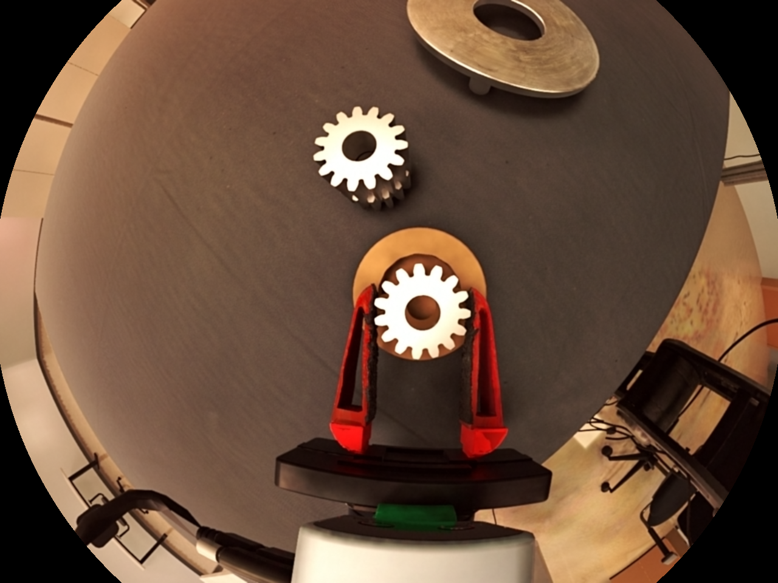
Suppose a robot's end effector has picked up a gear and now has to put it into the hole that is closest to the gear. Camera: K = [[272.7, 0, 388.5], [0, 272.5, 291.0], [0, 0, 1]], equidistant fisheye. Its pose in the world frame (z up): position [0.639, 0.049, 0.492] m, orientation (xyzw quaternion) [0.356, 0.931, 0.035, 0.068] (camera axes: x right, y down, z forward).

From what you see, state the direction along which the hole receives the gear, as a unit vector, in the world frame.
[0.00, 0.00, -1.00]

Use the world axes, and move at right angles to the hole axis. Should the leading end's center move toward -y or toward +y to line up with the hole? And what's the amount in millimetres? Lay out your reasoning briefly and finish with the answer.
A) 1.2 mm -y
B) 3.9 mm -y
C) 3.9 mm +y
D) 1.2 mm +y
Move to the right ≈ -0.8 mm, along [-0.74, 0.67, 0.00]
Move toward the bottom of the picture ≈ -4.5 mm, along [0.67, 0.74, 0.00]
y: -0.8 × 0.67 + -4.5 × 0.74 = -3.9 mm
Answer: B

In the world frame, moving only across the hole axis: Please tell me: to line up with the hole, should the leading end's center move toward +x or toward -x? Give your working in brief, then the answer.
Move to the right ≈ -0.8 mm, along [-0.74, 0.67, 0.00]
Move toward the bottom of the picture ≈ -4.5 mm, along [0.67, 0.74, 0.00]
x: -0.8 × -0.74 + -4.5 × 0.67 = -2.4 mm
Answer: -x

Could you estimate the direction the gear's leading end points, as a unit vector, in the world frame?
[0.03, 0.03, -1.00]

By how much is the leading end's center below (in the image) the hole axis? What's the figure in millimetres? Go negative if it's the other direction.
4.5

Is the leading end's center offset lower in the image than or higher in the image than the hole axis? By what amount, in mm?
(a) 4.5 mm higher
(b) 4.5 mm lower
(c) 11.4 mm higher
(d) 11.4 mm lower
b

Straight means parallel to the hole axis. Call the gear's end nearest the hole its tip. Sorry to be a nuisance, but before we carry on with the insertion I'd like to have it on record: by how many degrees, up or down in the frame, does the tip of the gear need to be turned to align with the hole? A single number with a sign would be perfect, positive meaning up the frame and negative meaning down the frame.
+2°

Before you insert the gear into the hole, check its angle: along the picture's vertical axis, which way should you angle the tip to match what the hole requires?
Up

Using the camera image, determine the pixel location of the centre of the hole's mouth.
(419,296)

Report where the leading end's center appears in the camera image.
(421,305)

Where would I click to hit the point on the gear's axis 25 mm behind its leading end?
(422,312)

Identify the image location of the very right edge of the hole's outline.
(462,296)

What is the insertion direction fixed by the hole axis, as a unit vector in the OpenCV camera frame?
[0.10, -0.11, 0.99]

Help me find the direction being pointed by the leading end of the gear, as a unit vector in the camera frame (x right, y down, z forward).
[0.10, -0.08, 0.99]

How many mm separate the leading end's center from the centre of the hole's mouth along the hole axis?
Unclear from nearly end-on: about 0 to 10 mm. A side view would settle it.

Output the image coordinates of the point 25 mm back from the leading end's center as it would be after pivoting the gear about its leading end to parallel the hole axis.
(422,315)

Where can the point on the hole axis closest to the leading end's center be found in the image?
(420,296)

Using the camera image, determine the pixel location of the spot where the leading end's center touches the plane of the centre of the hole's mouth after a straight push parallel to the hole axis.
(421,304)
